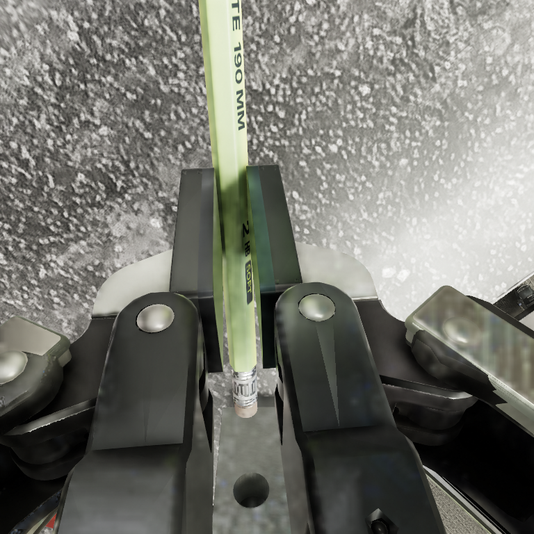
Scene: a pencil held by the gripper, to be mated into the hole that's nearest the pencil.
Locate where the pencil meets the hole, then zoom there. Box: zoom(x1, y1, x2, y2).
zoom(150, 310, 360, 520)
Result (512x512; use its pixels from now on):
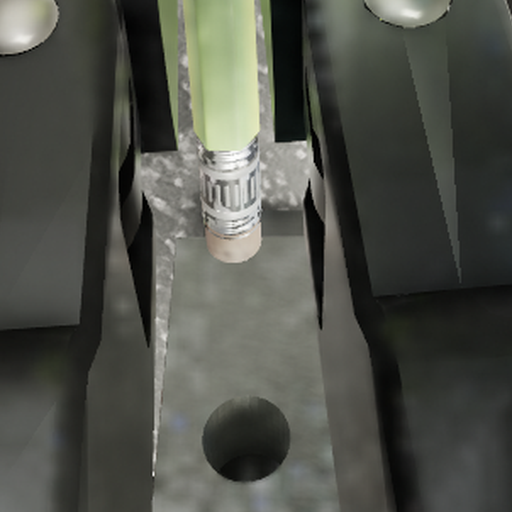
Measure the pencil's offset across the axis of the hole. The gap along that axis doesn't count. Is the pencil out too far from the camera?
Yes
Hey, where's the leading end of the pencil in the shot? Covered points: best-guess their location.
[234, 243]
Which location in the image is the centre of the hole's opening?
[246, 437]
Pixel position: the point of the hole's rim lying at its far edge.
[243, 396]
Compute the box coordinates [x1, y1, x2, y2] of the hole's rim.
[202, 395, 290, 482]
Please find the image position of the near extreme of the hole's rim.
[249, 482]
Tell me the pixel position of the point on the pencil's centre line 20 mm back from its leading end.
[226, 125]
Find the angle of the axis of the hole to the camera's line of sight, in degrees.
28
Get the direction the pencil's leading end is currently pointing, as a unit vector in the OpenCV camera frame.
[0.02, 0.84, 0.54]
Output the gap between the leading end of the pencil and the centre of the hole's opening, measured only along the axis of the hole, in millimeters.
34.5
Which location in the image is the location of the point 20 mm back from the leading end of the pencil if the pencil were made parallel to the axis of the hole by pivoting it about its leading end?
[225, 135]
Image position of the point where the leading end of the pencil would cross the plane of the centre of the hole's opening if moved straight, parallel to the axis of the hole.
[245, 391]
